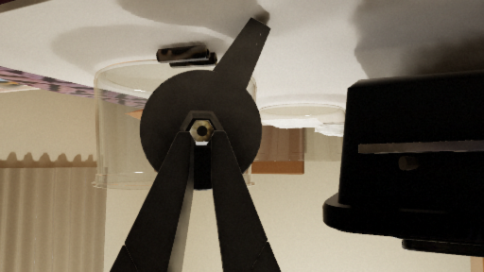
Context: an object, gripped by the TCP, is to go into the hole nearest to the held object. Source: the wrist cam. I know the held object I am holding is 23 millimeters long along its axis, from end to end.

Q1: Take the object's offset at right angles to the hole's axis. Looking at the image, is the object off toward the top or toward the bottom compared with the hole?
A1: It's off toward the bottom of the image.
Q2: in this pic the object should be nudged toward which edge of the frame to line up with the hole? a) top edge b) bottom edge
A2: a
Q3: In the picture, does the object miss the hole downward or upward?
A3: It misses downward in the picture.
